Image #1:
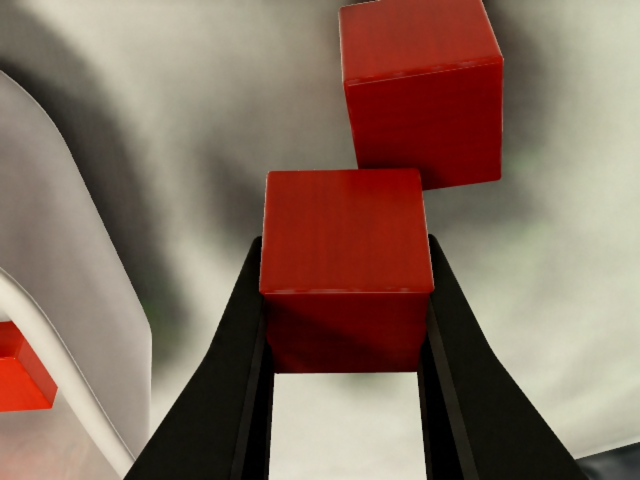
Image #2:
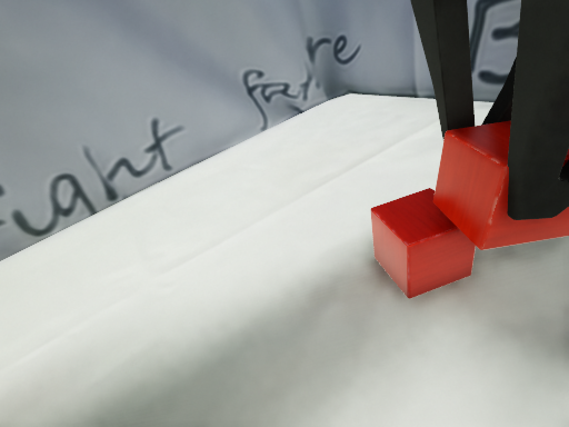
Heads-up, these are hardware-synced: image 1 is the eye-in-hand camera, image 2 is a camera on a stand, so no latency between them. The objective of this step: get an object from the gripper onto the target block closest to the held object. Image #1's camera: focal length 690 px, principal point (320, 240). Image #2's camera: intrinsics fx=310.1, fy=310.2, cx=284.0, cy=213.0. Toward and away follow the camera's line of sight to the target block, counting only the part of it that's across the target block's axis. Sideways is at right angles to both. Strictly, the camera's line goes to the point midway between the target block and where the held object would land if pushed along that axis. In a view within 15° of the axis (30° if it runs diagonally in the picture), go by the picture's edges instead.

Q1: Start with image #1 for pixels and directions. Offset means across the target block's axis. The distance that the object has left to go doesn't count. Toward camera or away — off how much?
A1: 16.8 mm away from the camera.
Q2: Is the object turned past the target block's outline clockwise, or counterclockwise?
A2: clockwise
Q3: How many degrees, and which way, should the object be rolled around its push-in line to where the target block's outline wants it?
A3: 9° counterclockwise.
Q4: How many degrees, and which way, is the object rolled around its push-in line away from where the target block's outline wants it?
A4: 9° clockwise.
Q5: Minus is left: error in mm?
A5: -20.0 mm
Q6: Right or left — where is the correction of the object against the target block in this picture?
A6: Right
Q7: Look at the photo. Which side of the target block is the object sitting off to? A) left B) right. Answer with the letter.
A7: A
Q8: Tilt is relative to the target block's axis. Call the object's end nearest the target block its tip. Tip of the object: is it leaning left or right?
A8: Right.
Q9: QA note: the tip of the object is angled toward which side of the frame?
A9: Right
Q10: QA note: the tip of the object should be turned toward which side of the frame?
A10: Left
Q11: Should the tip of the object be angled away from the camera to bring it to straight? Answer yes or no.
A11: yes
